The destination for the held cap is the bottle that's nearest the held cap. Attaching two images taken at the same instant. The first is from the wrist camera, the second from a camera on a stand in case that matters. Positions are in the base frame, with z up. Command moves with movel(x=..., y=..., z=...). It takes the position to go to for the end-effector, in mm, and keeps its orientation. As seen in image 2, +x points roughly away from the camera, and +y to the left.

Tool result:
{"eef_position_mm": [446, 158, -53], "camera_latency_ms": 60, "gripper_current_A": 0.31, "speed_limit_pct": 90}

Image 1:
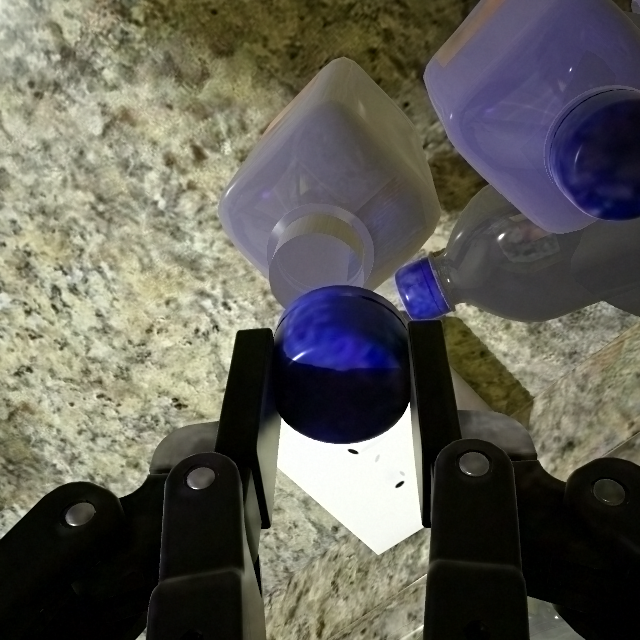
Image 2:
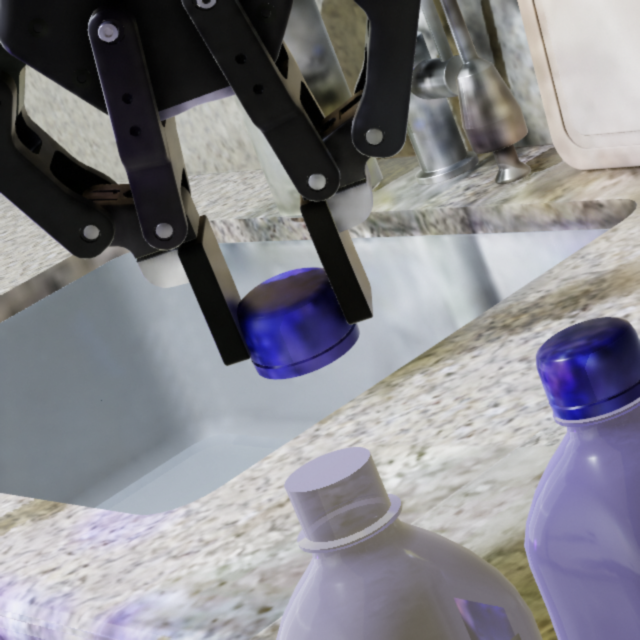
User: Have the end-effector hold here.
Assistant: movel(x=446, y=158, z=-53)

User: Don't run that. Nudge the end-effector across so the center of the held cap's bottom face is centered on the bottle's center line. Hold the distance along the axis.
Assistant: movel(x=449, y=166, z=-53)
